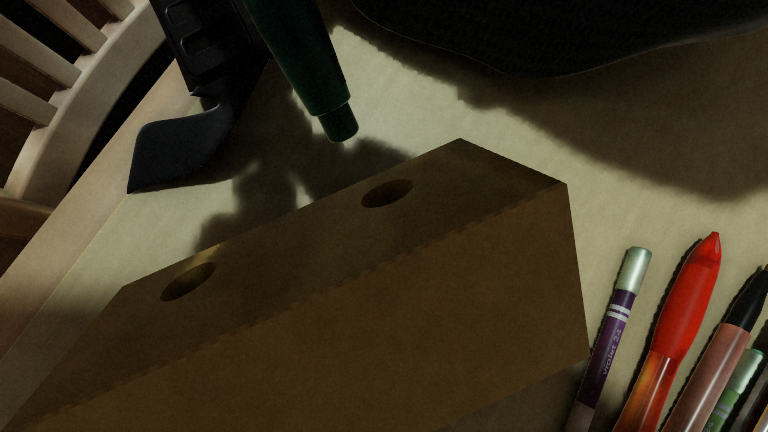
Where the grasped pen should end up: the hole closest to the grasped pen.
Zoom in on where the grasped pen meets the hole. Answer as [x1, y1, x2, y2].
[130, 0, 500, 370]
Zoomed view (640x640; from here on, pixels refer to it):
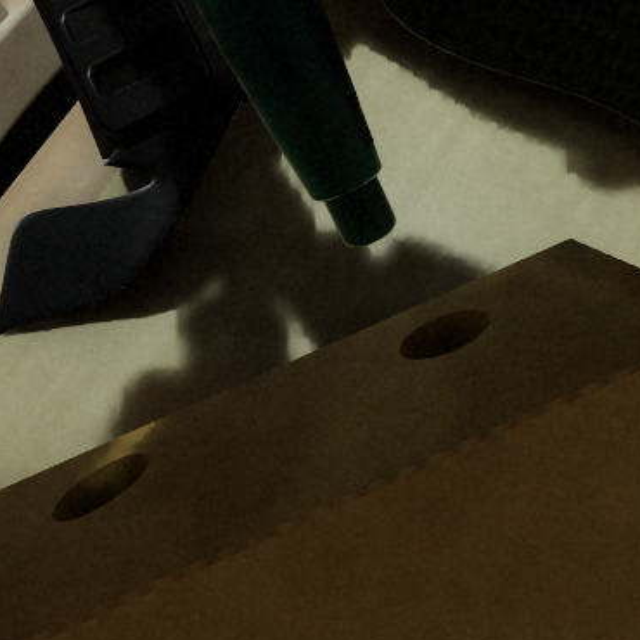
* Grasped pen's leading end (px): [373, 237]
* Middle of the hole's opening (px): [444, 333]
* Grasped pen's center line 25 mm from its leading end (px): [282, 50]
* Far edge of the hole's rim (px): [436, 318]
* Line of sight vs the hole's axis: 68°
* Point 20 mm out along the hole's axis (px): [387, 194]
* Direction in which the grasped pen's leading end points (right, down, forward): [0.39, 0.80, 0.46]
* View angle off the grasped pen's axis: 77°
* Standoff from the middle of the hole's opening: 14 mm
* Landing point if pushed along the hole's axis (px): [411, 325]
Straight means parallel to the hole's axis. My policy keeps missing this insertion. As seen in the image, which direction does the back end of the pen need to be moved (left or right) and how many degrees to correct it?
Right, 3 degrees
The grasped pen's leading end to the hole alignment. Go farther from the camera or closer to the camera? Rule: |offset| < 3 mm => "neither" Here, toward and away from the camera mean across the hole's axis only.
Closer
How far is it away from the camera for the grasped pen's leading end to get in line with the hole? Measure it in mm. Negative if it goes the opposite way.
-8
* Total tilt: 3°
